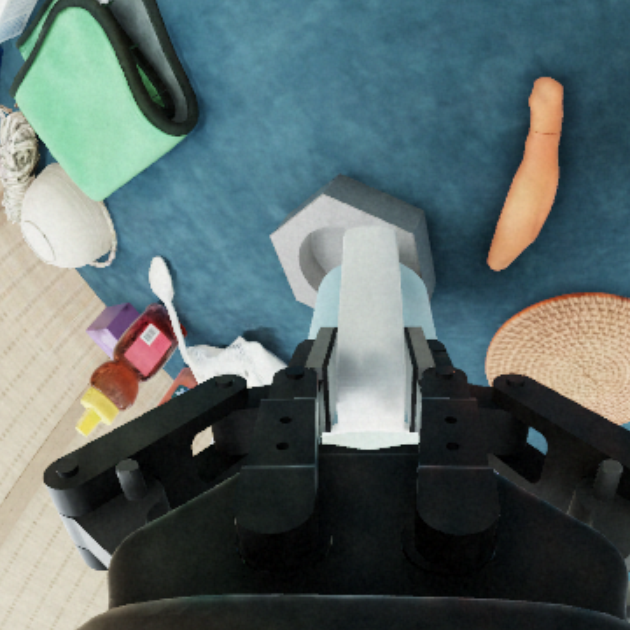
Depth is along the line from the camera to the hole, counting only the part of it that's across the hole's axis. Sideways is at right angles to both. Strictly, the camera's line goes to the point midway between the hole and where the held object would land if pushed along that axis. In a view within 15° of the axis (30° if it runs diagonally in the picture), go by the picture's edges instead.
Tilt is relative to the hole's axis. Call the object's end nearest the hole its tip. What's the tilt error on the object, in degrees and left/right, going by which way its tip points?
19° left
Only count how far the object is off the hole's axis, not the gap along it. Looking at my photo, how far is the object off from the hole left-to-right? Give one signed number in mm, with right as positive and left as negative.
+20.6 mm
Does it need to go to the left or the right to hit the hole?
left
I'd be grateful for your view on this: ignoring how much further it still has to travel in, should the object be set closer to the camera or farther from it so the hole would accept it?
farther
